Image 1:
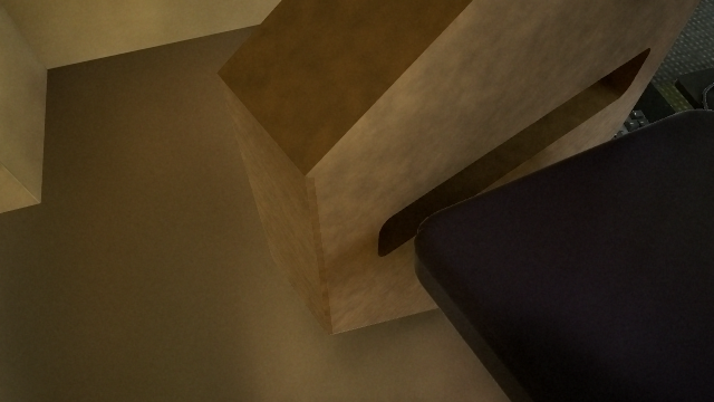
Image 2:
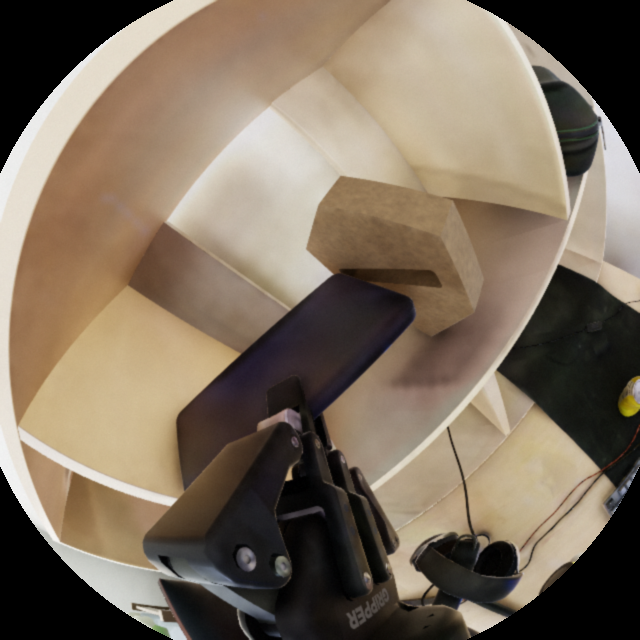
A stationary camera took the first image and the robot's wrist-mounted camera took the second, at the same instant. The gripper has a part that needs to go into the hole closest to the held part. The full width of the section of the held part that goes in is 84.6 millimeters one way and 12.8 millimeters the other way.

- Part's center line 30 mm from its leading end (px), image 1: x=675, y=260
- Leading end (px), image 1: x=559, y=173
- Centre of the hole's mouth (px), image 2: x=382, y=275
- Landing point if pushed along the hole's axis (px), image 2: x=379, y=273
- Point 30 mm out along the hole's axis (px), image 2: x=364, y=312
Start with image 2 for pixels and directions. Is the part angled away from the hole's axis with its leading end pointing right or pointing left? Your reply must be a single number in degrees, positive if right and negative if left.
18
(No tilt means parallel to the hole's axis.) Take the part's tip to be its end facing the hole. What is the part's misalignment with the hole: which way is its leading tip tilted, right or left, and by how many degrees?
Right, 18 degrees
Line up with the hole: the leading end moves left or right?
Right
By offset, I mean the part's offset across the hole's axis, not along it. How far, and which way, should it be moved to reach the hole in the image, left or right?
2.6 mm right
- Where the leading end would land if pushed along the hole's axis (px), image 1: x=522, y=142
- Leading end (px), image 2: x=373, y=287
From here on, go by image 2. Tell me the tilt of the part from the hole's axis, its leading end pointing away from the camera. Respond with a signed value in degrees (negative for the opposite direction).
3
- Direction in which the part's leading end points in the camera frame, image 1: [-0.43, -0.57, 0.70]
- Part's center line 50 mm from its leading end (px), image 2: x=319, y=336
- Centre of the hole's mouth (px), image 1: x=524, y=145
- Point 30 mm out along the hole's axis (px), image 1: x=628, y=232
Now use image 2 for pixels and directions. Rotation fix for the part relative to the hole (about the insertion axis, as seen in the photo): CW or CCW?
CCW
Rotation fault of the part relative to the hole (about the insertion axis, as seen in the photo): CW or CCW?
CW
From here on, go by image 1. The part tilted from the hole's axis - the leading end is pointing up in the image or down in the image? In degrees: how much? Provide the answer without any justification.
Down, 2 degrees
